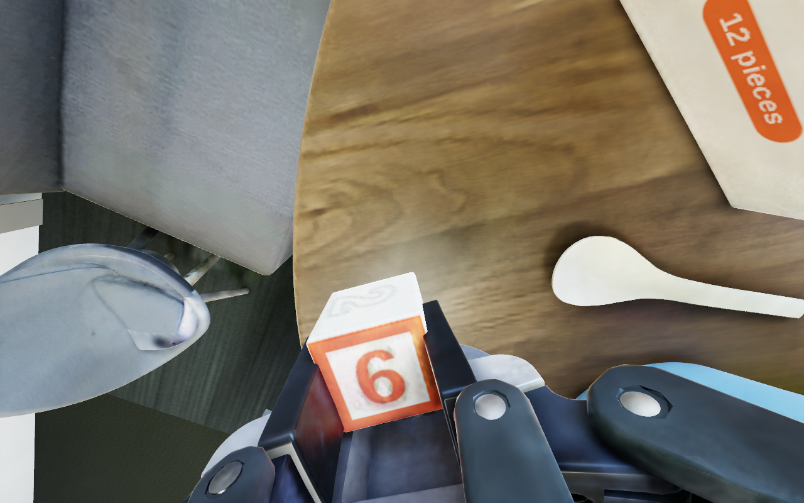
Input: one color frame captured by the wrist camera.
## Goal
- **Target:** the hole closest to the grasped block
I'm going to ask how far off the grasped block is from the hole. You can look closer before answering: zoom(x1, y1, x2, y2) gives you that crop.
zoom(240, 193, 550, 503)
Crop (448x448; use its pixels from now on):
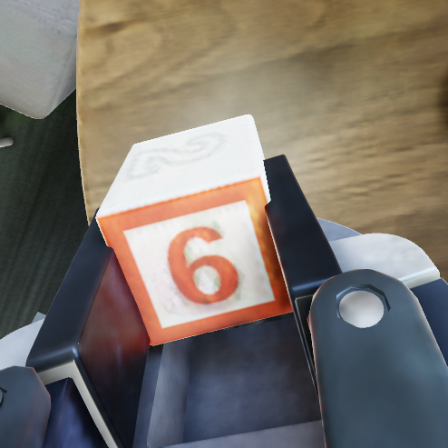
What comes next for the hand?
Tilt the grasped block's rear end 4° toward the camera, pivoting on its leading end. Turn it 2° clockwise, as seen from its rear end. Move the grasped block 11.6 mm toward the camera. Then guide it straight in.
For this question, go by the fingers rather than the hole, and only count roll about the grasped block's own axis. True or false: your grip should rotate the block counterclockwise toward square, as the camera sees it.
True
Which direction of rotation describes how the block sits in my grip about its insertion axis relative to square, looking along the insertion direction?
Clockwise
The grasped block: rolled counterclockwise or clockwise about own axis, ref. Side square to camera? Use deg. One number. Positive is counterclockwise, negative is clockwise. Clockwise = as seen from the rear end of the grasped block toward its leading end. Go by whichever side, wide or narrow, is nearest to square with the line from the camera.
-13
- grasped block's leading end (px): [224, 273]
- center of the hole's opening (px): [244, 335]
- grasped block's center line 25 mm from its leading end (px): [192, 174]
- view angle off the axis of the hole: 40°
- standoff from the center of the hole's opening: 5.3 mm
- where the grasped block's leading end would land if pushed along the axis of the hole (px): [230, 291]
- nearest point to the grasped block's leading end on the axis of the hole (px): [238, 315]
